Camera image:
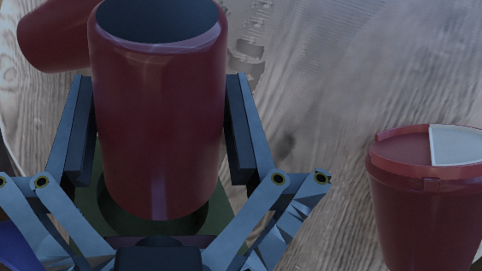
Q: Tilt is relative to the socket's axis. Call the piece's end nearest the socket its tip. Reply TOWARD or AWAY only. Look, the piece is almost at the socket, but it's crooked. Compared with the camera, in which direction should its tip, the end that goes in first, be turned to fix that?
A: TOWARD
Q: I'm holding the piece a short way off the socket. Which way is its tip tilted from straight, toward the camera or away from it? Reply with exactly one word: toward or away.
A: away
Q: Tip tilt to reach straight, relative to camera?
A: 6° toward the camera.
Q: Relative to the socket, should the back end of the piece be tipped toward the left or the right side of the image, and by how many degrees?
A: Toward the right side, 12 degrees
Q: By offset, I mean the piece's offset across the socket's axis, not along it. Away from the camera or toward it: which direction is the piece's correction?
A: Toward the camera.
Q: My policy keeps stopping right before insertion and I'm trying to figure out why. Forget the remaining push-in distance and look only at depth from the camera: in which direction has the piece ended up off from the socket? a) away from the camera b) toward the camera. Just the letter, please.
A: a
